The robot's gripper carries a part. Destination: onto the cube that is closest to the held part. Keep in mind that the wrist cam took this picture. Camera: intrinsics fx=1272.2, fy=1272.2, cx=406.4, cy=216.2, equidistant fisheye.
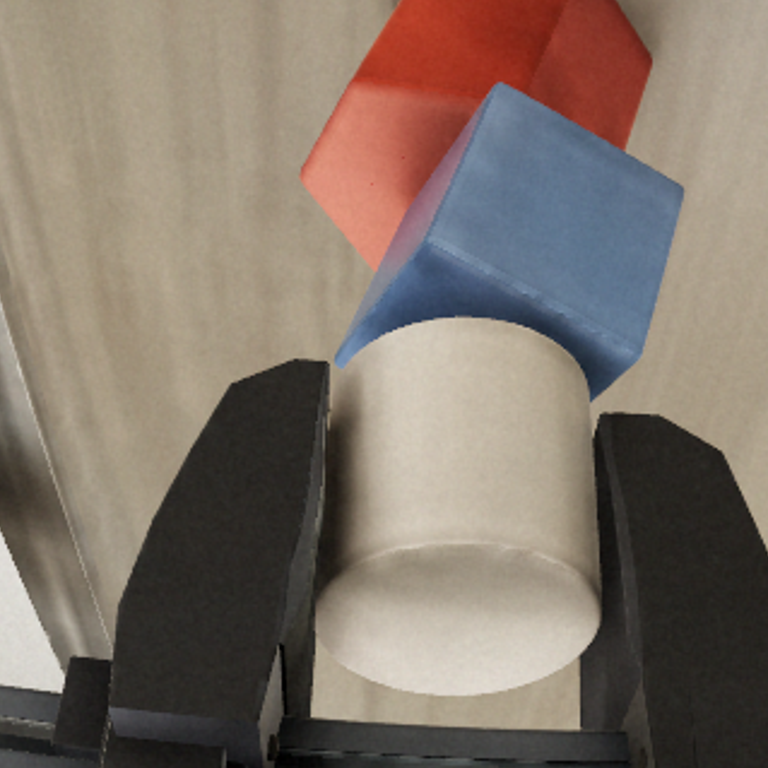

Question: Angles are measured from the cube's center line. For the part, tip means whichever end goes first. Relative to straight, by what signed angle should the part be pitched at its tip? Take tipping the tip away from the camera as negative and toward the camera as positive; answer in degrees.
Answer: +8°
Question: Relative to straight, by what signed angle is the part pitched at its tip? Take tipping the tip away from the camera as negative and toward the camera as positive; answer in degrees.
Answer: -8°
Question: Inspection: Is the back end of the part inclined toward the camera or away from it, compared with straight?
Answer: The back end is inclined 8° toward the camera.
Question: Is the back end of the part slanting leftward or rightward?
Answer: It slants rightward.
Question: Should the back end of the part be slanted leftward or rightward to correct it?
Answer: It should be slanted leftward.
